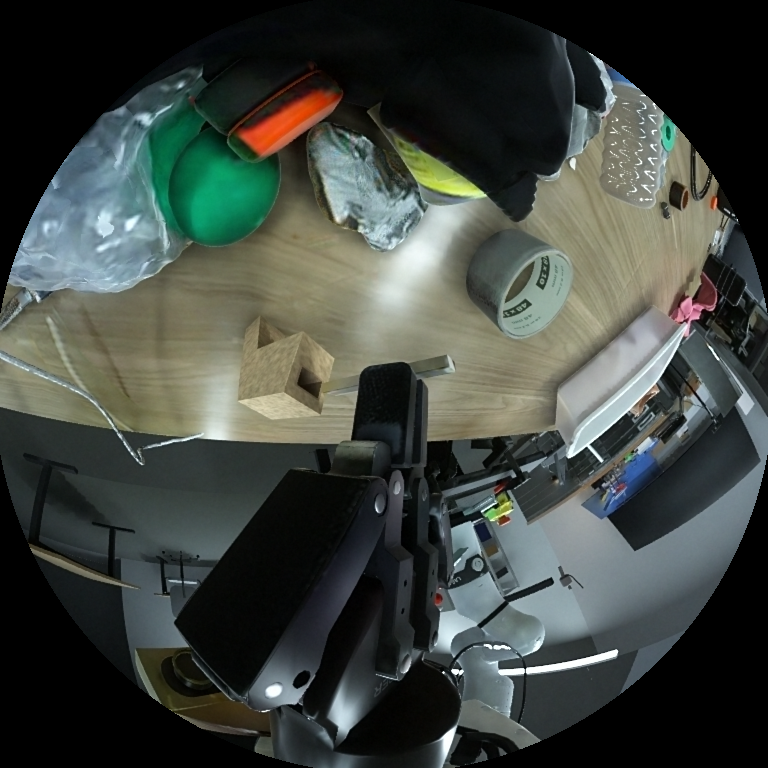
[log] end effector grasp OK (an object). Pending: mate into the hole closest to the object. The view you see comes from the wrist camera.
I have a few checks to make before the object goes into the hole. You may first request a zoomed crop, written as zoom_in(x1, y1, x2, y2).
zoom_in(280, 350, 380, 450)
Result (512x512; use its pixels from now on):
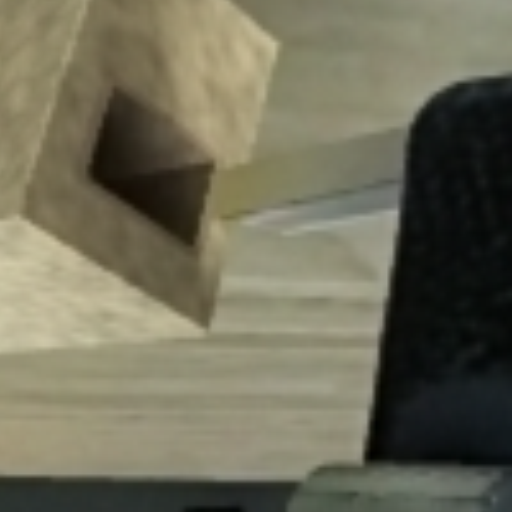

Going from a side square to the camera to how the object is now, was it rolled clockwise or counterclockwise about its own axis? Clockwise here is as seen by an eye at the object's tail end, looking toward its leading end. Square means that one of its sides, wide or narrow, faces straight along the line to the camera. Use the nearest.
Clockwise

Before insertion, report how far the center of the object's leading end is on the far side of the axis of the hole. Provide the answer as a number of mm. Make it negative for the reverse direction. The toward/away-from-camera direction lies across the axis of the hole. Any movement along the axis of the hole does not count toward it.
-0.8

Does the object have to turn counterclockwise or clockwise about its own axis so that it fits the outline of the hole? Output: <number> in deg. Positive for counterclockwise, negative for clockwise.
-15.6

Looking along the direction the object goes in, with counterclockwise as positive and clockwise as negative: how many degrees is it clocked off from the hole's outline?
15.6°
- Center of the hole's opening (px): [154, 168]
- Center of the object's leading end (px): [247, 204]
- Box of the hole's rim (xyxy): [85, 83, 216, 249]
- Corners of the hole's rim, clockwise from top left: [113, 83], [216, 160], [193, 249], [85, 176]
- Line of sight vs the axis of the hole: 45.8 degrees
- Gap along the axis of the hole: 11.5 mm
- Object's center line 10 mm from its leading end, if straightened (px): [334, 190]
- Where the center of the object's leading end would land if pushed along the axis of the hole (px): [157, 219]
